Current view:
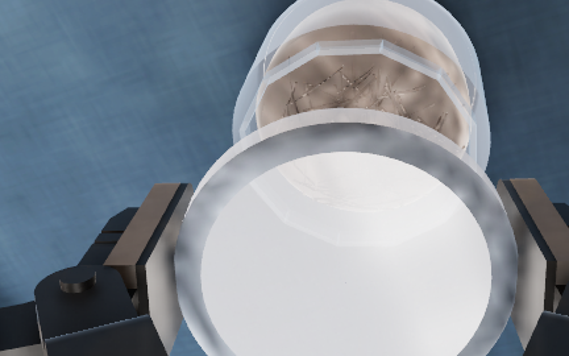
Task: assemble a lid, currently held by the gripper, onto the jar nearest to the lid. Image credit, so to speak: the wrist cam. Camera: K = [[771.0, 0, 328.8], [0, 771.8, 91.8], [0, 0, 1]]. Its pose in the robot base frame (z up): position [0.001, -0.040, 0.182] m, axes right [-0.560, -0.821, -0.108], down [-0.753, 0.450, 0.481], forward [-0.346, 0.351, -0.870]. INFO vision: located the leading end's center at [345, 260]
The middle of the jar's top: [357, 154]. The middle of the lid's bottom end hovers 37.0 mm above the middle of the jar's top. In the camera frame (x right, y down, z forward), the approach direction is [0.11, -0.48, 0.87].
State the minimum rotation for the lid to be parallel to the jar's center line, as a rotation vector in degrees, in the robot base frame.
[-9, -4, 0]

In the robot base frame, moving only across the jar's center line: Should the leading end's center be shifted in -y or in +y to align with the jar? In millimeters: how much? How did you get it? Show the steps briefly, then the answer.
Move right ≈ -0.5 mm, along [-0.64, -0.77, 0.00]
Move away from the camera ≈ 0.8 mm, along [-0.77, 0.64, 0.00]
y: -0.5 × -0.77 + 0.8 × 0.64 = 0.9 mm
Answer: +y, 0.9 mm

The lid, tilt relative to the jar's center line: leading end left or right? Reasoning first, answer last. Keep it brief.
Leading end at [345, 260]
10 mm back along its center line: [345, 293]
If it were straight, that would be at [340, 299]
The difference has a component of 4.3 px right
At about 5.73 px/mm, that's 4.3 / 5.73 = 0.8 mm
Its back end leans asin(0.8 / 10) = 5° that way, so its leading end points left
Answer: Left

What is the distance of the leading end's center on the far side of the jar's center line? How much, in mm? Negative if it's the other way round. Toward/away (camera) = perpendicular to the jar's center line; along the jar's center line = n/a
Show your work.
Leading end at [345, 260], jar at [357, 154]
Gap along the axis ≈ 37.0 mm
Pushed straight on, it lands at [360, 152]
Its miss has a component of 2.8 px toward the camera
Scale that way ≈ 3.66 px/mm
Offset = 2.8 / 3.66 = 0.8 mm
Answer: -0.8

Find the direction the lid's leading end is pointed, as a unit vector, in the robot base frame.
[-0.06, 0.15, -0.99]

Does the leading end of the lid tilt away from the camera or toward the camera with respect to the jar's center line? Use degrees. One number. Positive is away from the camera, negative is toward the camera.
8

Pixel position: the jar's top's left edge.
[238, 137]

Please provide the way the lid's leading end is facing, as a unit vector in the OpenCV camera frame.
[0.02, -0.36, 0.93]
